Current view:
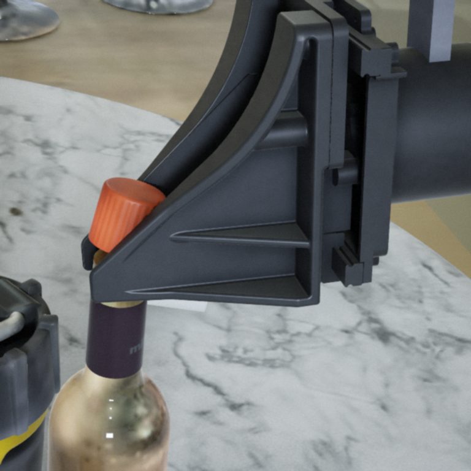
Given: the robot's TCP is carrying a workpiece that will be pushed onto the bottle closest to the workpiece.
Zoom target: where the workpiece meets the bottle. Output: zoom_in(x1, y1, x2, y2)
zoom_in(70, 160, 220, 310)
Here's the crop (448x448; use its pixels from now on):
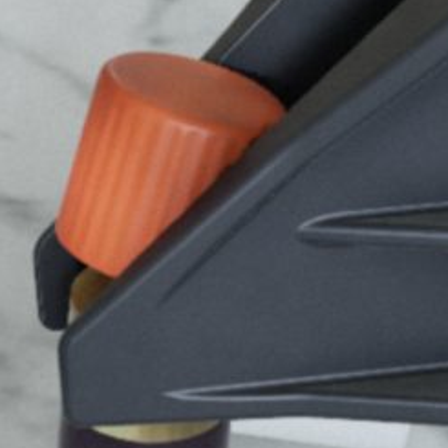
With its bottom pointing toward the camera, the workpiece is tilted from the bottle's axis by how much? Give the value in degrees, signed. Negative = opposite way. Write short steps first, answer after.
If it were straight, the workpiece would be seen about 59° from end-on
It's seen about 68° from end-on
Its rear end leans 68 - 59 = 9° away from the camera, so its bottom points toward the camera
Answer: 9
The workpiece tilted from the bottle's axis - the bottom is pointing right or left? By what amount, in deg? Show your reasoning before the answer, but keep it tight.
Bottom at [149, 251]
20 mm back along its center line: [192, 102]
If it were straight, that would be at [159, 107]
The difference has a component of 31.8 px right
At about 8.42 px/mm, that's 31.8 / 8.42 = 3.8 mm
Its rear end leans asin(3.8 / 20) = 11° that way, so its bottom points left
Answer: left, 11°
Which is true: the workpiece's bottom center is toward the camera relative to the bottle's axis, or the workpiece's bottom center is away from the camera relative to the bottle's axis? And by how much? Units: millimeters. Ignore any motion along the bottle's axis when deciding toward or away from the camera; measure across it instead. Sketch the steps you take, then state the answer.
Bottom at [149, 251], bottle at [154, 296]
Gap along the axis ≈ 5.0 mm
Pushed straight on, it lands at [147, 286]
Its miss has a component of 9.0 px away from the camera
Scale that way ≈ 4.33 px/mm
Offset = 9.0 / 4.33 = 2.1 mm
Answer: away, 2.1 mm
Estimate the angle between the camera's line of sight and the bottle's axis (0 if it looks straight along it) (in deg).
58°
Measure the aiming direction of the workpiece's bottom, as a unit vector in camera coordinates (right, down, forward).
[-0.29, 0.90, 0.34]
